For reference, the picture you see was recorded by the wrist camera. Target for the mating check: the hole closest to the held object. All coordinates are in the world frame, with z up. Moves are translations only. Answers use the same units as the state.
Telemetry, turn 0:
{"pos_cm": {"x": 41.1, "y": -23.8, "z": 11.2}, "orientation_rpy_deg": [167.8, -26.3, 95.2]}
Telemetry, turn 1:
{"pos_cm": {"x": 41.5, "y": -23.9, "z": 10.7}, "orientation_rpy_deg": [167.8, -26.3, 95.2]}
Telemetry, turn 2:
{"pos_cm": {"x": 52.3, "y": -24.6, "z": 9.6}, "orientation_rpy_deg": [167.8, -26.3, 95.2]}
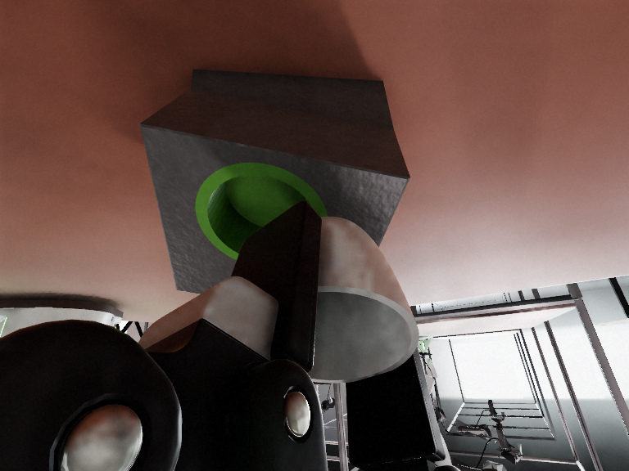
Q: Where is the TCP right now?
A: {"x": 52.3, "y": -24.6, "z": 9.6}

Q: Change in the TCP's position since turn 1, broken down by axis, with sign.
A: {"x": 10.8, "y": -0.7, "z": -1.1}
